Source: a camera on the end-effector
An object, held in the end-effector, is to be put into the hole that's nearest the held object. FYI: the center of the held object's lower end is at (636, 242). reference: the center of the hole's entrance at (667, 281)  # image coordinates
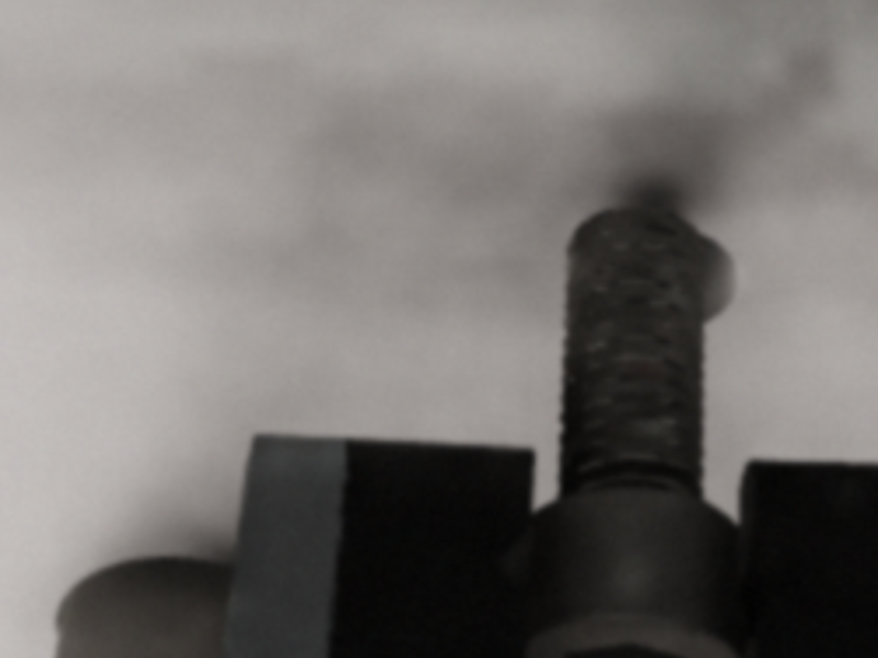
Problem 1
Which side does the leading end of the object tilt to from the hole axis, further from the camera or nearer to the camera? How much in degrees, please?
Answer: nearer, 10°

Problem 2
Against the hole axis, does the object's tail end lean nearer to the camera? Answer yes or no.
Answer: no

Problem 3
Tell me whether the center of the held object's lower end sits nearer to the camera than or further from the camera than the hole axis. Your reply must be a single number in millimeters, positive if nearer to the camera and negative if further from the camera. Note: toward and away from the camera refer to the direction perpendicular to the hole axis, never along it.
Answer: +7.0

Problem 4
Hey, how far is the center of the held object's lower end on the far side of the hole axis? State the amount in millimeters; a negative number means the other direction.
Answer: -7.0

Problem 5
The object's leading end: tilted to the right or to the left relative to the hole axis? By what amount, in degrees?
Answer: right, 1°

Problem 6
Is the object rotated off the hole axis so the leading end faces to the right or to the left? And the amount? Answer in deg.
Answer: right, 1°
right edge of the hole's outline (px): (738, 281)
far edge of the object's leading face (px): (636, 281)
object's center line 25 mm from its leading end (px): (628, 618)
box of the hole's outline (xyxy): [596, 231, 737, 330]
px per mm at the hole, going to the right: 16.0
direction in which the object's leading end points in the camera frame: [-0.03, -0.81, 0.58]
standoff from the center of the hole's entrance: 3.7 mm
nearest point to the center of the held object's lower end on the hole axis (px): (667, 323)
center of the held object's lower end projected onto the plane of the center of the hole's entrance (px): (636, 200)
